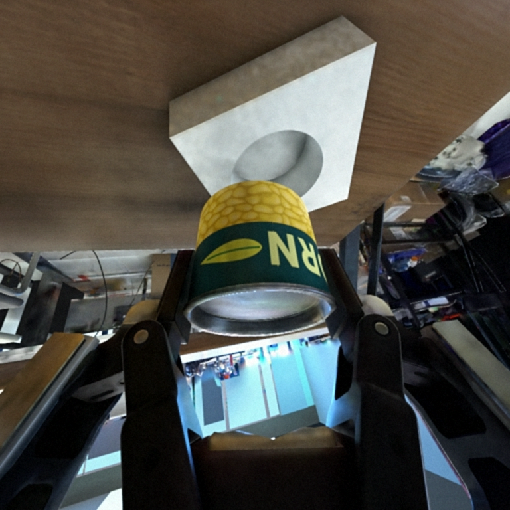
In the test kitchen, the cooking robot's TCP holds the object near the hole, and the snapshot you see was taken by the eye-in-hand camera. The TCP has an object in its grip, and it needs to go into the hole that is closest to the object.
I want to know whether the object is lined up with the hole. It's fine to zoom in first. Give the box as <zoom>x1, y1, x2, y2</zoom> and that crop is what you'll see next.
<zoom>110, 70, 380, 340</zoom>
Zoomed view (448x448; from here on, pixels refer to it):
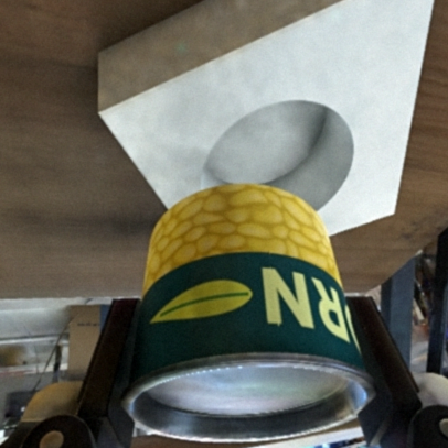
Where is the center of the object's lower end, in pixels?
[239, 258]
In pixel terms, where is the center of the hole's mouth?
[277, 179]
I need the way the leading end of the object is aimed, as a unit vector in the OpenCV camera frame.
[-0.04, -0.83, 0.56]
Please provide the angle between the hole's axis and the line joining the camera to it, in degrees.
44
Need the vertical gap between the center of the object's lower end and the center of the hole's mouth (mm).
36.0
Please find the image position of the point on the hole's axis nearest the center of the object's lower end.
[301, 246]
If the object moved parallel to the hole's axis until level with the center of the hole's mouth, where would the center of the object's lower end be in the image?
[222, 188]
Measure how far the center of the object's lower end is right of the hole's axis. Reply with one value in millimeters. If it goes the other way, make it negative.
-22.6
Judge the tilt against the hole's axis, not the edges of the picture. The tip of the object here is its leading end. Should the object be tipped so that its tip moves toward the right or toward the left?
Its tip should move toward the left.
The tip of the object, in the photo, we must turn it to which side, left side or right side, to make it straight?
left
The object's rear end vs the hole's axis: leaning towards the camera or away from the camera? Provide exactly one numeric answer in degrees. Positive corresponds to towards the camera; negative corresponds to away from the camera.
+8
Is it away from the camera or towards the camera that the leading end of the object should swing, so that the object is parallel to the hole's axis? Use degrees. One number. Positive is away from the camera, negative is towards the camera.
-8
